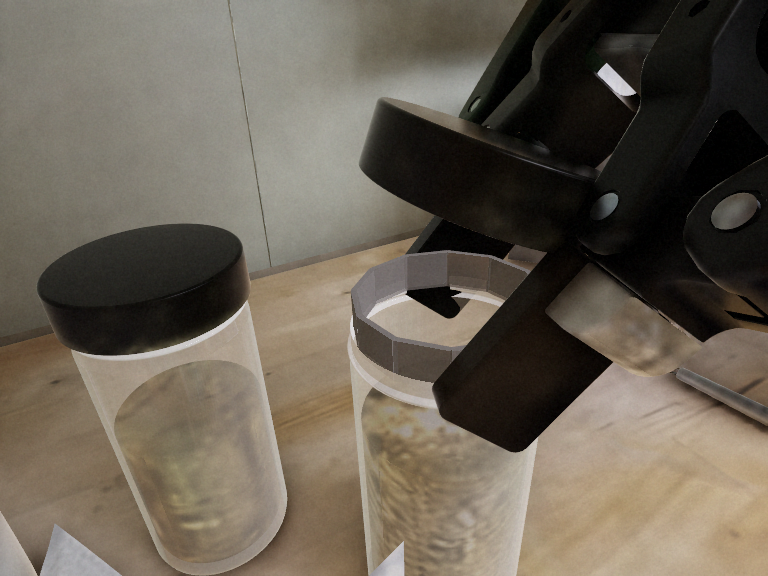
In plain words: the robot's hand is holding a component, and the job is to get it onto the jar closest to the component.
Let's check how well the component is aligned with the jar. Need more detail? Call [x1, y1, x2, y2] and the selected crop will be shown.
[240, 70, 640, 470]
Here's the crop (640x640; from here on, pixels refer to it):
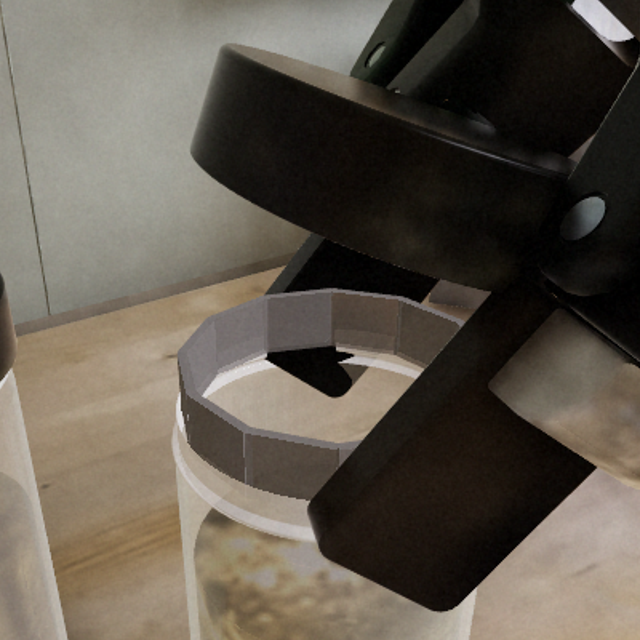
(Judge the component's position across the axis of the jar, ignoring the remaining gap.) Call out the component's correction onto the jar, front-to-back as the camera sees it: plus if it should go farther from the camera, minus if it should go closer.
-2.2 mm
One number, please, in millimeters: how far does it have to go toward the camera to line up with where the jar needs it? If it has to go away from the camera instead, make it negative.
+2.2 mm
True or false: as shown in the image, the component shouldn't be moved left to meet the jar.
False
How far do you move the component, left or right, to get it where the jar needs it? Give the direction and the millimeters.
4.6 mm left
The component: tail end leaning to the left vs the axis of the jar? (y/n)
no
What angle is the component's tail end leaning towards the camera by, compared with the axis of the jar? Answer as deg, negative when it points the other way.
-8
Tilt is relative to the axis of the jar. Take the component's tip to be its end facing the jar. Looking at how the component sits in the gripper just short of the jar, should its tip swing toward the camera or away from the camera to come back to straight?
Its tip should swing 8° away from the camera.
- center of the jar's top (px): (334, 352)
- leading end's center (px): (377, 210)
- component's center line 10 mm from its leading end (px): (407, 135)
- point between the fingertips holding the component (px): (315, 456)
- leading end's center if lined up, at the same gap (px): (340, 215)
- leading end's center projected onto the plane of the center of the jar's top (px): (368, 346)
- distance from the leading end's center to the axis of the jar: 5.1 mm
